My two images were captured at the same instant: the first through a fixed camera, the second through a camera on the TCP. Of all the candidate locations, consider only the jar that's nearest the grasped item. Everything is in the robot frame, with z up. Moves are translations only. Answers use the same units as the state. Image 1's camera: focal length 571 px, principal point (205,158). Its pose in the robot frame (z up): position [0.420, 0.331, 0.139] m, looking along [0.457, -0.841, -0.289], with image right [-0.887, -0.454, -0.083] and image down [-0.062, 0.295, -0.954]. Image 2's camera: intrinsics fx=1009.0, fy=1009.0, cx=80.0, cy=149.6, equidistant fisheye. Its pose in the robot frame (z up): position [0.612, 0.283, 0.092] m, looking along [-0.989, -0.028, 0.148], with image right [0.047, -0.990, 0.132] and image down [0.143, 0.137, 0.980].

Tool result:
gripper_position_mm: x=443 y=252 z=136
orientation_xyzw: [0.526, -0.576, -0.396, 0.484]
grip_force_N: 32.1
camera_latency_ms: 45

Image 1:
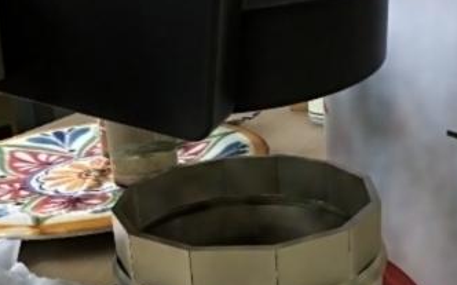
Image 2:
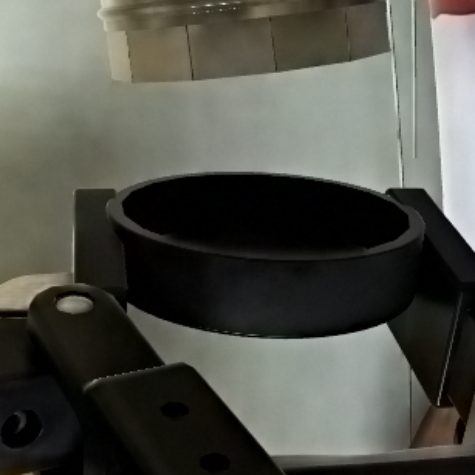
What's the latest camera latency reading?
45 ms
